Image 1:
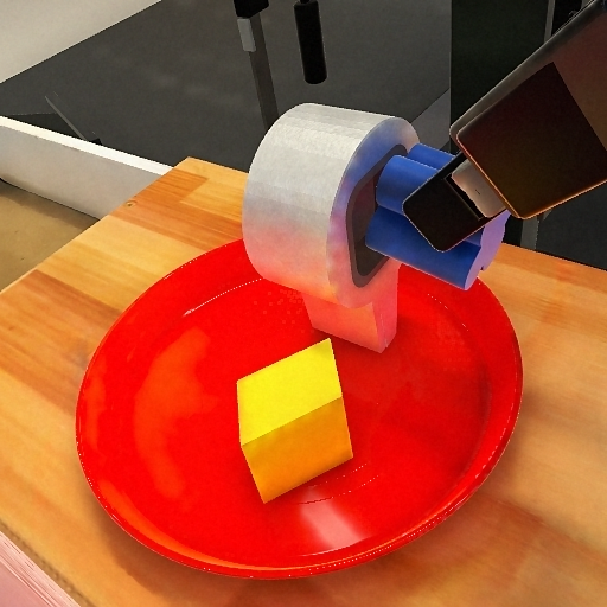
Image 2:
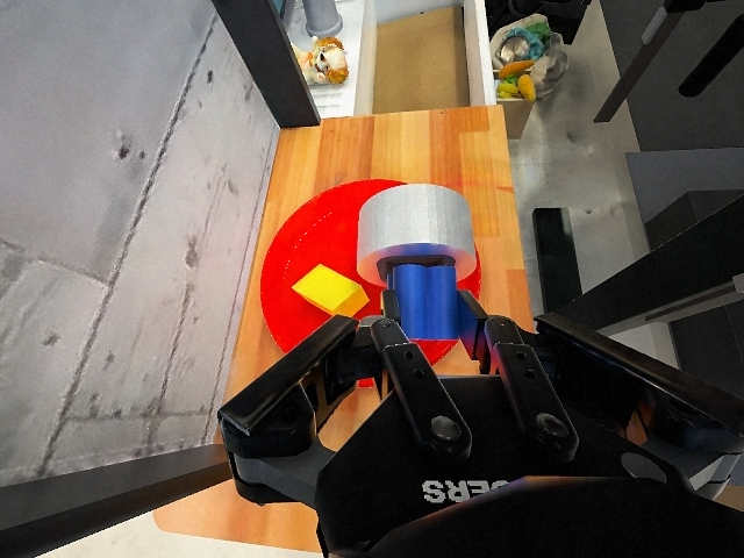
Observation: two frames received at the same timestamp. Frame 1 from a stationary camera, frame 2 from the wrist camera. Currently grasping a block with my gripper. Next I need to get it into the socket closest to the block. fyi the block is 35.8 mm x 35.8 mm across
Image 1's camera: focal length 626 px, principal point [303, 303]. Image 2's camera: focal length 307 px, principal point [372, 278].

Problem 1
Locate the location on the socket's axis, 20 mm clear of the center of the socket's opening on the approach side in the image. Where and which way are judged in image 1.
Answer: [429, 229]

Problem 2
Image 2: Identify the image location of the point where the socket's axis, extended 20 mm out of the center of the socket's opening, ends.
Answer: [416, 301]

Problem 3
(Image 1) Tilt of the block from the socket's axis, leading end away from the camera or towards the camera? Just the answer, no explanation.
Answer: towards

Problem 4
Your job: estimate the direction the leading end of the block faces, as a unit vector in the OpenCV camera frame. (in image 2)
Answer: [0.01, -0.98, 0.20]

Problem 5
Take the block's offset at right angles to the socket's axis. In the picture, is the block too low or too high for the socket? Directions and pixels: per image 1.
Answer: It's too high in the picture.

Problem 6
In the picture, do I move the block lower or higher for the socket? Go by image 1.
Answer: Move it lower in the picture.

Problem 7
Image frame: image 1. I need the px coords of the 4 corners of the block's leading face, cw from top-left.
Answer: [381, 162], [426, 138], [403, 223], [360, 254]

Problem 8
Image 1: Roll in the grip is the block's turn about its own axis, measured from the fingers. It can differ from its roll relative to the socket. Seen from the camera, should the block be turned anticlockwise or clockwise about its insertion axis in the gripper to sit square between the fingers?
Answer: Anticlockwise

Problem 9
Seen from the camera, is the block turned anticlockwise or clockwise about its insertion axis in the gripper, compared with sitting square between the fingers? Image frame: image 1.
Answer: Clockwise

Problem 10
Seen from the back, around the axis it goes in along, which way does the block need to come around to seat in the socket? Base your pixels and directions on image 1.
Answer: Counterclockwise

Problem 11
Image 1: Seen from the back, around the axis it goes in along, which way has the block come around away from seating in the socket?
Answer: Clockwise

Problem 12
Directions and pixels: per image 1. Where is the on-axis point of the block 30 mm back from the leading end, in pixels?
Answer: [469, 225]

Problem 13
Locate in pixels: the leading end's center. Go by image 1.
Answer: [394, 195]

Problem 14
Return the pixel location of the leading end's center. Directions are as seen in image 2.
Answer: [419, 272]

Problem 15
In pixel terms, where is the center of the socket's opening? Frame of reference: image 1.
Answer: [380, 217]

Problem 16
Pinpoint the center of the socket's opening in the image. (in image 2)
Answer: [415, 271]

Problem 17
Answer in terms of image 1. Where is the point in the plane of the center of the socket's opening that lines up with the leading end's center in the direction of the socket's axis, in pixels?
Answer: [382, 193]

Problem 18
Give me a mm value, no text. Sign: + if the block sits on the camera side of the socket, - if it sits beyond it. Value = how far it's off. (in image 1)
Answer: 3.7

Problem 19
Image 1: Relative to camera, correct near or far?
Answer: Far

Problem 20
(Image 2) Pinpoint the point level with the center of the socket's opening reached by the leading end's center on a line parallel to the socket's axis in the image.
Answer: [419, 265]

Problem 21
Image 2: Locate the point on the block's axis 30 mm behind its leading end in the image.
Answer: [421, 323]

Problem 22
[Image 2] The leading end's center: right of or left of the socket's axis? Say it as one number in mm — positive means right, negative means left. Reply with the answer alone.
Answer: 2.8

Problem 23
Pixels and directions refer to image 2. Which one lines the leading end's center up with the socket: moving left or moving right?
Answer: left
